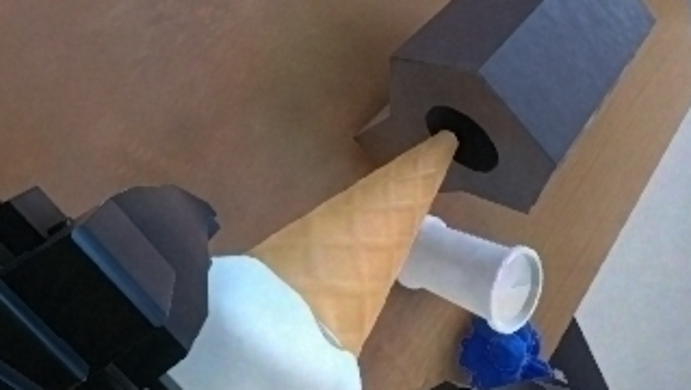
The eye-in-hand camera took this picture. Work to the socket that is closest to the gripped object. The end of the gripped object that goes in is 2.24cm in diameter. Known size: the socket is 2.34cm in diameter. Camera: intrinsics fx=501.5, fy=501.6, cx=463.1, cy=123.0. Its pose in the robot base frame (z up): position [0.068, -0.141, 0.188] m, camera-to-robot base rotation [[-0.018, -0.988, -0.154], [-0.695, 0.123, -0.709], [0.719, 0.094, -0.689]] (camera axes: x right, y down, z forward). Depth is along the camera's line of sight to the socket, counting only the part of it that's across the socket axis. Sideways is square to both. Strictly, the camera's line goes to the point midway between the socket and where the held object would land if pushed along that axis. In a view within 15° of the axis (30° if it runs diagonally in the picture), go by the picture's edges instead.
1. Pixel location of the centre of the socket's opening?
x=460, y=140
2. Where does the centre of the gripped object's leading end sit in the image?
x=452, y=135
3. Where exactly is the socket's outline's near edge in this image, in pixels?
x=476, y=122
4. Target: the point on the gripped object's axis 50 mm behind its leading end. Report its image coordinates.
x=305, y=300
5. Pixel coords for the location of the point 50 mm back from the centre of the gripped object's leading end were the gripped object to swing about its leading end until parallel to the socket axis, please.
x=304, y=303
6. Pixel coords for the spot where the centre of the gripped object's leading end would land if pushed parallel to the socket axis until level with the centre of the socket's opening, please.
x=460, y=126
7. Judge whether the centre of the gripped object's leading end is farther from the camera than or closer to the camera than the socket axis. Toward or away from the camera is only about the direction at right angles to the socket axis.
closer
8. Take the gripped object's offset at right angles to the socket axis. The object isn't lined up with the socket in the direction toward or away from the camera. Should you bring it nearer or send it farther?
Farther
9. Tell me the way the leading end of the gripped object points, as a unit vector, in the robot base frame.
[0.50, -0.86, -0.06]
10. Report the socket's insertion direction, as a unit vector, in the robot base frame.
[0.55, -0.84, 0.00]
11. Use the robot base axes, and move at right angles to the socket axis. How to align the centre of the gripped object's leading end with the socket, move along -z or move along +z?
-z
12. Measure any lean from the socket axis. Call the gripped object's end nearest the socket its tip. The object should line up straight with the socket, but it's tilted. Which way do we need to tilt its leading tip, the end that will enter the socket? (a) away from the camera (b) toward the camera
b
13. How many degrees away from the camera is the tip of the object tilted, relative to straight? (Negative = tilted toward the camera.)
5°
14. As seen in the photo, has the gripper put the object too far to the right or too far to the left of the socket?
It has put it too far to the left.
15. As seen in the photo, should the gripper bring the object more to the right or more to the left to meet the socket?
It should bring it more to the right.
